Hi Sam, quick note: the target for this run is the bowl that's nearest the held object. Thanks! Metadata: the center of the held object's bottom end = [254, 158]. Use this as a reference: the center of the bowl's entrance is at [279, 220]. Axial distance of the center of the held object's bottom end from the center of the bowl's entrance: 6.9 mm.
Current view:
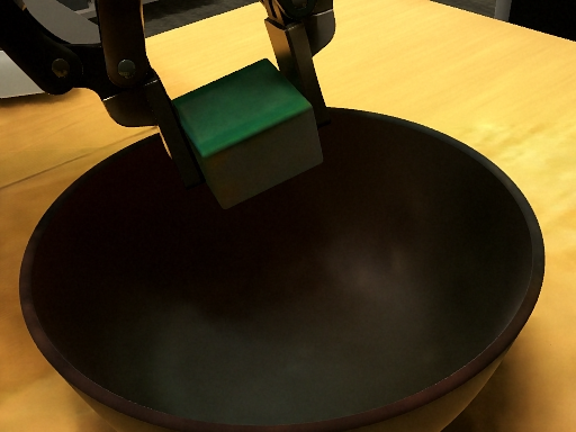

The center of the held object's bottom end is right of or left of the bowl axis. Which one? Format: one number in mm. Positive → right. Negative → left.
-6.7

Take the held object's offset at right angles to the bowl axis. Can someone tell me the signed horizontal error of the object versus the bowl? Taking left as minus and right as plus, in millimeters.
-6.7 mm

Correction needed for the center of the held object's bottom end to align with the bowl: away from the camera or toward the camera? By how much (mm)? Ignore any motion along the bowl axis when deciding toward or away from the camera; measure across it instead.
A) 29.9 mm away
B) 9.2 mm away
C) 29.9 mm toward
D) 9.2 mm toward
C

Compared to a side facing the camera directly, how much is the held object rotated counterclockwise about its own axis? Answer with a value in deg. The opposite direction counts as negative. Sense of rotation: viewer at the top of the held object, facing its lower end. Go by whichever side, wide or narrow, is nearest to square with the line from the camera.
+12.1

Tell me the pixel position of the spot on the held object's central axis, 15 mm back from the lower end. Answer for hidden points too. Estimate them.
[244, 127]

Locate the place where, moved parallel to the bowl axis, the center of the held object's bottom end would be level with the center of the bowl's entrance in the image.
[255, 174]

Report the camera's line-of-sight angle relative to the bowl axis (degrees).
53.5°

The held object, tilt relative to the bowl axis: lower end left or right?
Right

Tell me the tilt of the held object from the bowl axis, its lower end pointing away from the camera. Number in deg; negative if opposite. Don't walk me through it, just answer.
+9.8

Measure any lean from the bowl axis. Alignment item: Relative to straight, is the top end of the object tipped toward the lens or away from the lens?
The top end is tipped 9.8° toward the lens.

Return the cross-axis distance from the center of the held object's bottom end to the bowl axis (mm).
30.6 mm
